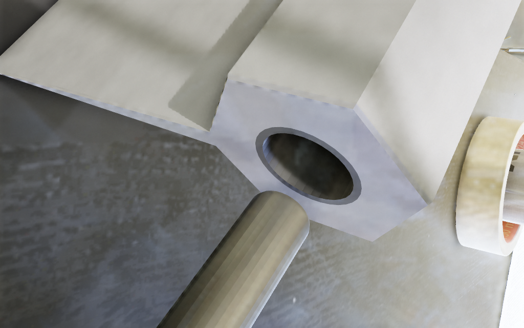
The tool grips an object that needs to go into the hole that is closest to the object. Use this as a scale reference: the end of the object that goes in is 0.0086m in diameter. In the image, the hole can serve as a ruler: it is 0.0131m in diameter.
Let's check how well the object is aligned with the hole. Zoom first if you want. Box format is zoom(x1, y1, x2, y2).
zoom(170, 58, 440, 328)
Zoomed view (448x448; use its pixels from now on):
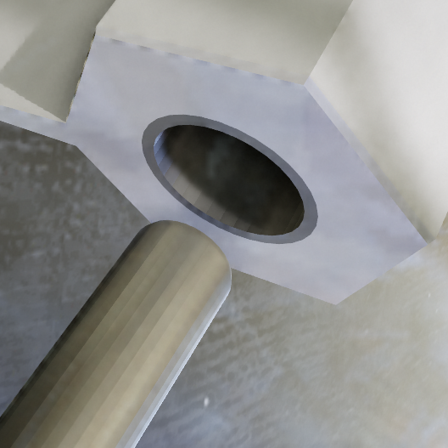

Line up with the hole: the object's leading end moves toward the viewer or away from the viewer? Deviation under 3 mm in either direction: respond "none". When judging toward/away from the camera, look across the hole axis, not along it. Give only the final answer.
Toward

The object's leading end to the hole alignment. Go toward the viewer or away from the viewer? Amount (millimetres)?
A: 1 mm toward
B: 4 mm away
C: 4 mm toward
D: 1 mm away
C

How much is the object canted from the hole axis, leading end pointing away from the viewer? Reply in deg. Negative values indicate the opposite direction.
13
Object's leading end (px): (187,256)
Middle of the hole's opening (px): (226,182)
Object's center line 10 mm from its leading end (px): (125,347)
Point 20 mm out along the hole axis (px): (96,402)
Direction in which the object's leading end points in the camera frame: [0.47, -0.61, 0.64]
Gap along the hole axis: 5 mm
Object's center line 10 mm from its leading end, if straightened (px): (125,362)
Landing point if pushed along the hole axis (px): (218,204)
